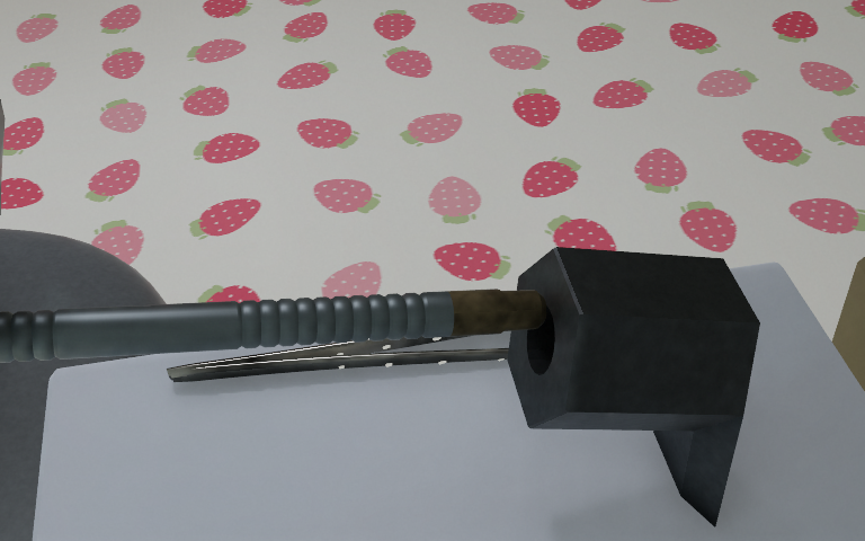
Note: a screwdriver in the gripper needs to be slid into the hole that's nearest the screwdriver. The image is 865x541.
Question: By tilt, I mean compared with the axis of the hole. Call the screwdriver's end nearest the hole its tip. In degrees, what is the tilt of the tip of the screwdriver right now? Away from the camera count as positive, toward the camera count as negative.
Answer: -1.9°
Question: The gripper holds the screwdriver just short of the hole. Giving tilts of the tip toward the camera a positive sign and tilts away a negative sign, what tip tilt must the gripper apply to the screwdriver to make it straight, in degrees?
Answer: -1.9°
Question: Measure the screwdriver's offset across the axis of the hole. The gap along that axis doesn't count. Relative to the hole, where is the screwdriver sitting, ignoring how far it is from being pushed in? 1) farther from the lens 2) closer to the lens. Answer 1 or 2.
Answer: 2
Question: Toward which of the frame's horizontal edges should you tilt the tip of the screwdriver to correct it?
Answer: Toward the bottom edge
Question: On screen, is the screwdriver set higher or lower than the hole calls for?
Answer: higher
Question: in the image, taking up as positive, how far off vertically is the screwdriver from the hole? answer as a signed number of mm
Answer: +5.6 mm
